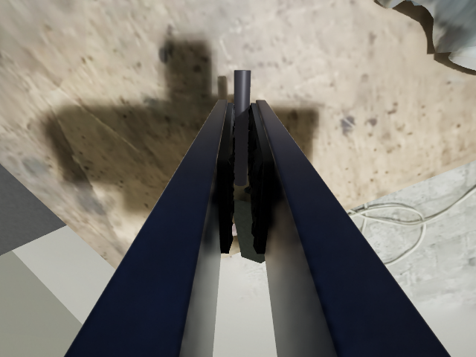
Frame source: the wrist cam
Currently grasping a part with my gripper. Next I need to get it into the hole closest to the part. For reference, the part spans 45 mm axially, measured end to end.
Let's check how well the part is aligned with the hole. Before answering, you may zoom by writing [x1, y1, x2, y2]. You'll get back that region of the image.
[170, 110, 290, 230]
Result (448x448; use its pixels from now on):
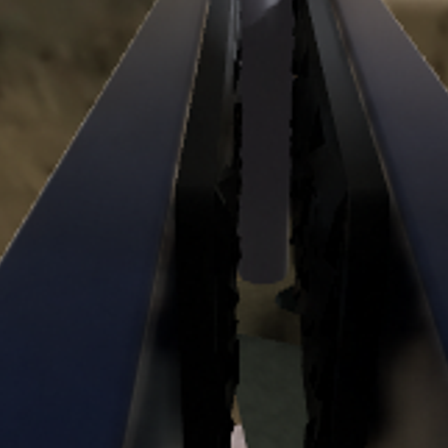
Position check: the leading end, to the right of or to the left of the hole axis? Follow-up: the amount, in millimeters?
Left, 4.2 mm
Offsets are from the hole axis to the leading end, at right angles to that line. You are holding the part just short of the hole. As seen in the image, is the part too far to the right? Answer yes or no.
No
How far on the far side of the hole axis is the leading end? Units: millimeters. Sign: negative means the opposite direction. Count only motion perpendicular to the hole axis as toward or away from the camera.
1.9
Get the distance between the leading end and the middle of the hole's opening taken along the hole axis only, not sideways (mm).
3.1 mm
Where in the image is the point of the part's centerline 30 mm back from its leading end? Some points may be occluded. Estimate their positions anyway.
(267, 15)
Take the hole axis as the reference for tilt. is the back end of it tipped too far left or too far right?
right
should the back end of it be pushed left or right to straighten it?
left
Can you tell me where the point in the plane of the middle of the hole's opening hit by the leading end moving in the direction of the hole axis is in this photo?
(266, 294)
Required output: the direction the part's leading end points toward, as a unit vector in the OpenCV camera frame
[-0.01, 0.88, 0.47]
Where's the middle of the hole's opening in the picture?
(301, 297)
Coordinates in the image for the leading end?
(262, 272)
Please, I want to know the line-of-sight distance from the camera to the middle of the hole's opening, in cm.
9.7 cm
